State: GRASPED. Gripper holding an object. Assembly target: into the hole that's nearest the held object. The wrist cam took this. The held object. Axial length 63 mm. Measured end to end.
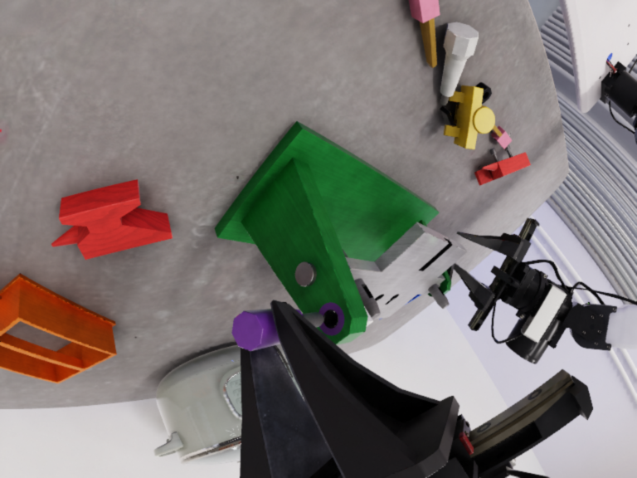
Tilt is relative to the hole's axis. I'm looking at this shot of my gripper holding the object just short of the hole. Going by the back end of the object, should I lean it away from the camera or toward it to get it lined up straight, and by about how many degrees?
Away from the camera, 16°

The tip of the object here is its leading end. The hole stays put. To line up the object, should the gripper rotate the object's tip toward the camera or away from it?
Rotate the tip 16° toward the camera.

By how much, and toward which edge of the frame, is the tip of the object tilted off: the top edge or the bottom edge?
3° toward the top edge

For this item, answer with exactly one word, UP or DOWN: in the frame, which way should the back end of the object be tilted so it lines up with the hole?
UP

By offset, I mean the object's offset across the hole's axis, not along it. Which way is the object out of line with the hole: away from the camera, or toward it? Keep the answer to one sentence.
It is out of line away from the camera.

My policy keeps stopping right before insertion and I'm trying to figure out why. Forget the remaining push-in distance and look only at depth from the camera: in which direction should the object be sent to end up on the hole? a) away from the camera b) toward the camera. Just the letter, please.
b

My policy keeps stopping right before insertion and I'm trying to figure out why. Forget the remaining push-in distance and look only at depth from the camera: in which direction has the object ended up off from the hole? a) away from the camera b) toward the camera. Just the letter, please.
a
